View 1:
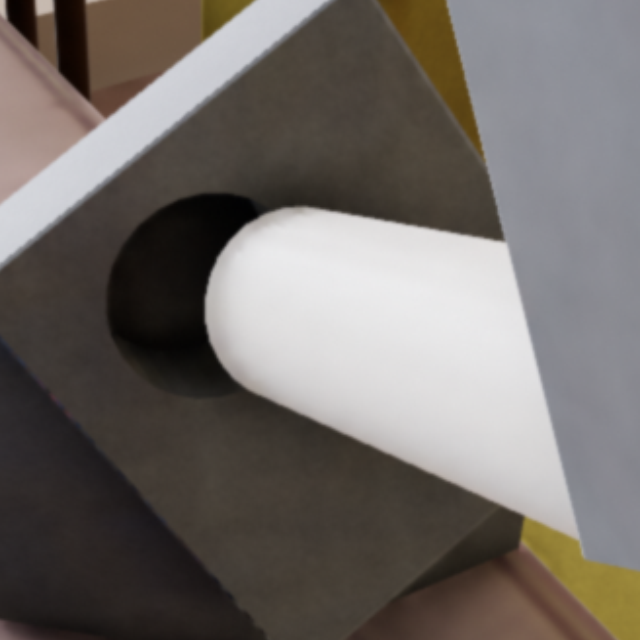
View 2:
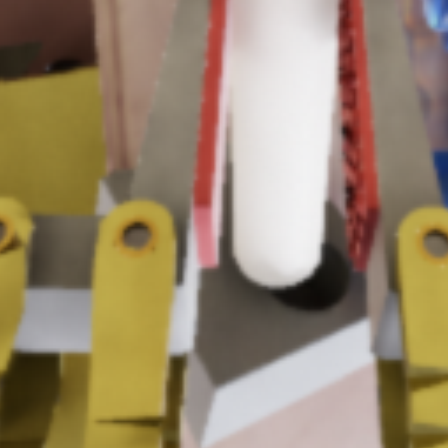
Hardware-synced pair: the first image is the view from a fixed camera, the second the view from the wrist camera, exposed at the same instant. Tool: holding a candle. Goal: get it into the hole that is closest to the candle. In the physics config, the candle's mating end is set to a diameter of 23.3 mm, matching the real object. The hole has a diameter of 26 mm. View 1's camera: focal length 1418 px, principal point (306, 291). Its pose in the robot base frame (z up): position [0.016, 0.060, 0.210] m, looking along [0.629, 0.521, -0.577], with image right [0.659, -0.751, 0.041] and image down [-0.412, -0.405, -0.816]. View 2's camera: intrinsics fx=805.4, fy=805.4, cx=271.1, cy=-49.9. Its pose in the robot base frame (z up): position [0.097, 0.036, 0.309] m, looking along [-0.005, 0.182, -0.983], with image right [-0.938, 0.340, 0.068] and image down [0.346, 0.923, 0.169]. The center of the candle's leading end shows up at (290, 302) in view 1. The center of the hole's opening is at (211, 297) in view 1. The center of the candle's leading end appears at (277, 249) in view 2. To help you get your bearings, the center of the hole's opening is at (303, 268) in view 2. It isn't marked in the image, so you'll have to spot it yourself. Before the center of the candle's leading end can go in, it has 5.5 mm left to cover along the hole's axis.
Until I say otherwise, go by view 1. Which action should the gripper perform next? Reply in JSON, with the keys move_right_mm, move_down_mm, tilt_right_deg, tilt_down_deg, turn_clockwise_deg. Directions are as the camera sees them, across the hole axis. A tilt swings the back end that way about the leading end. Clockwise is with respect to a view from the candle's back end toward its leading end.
{"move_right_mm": -8.4, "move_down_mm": 0.2, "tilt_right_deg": -10, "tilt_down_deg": 6, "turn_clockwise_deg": 0}
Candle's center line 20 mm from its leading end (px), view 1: (373, 328)
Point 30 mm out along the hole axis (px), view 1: (282, 372)
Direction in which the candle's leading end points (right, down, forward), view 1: [-0.47, -0.14, 0.87]
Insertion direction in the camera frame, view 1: [-0.31, -0.25, 0.92]
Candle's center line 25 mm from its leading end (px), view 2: (279, 188)
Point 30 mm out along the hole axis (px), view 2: (328, 190)
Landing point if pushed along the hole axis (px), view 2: (273, 263)
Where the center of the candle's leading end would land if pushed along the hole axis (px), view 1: (276, 290)
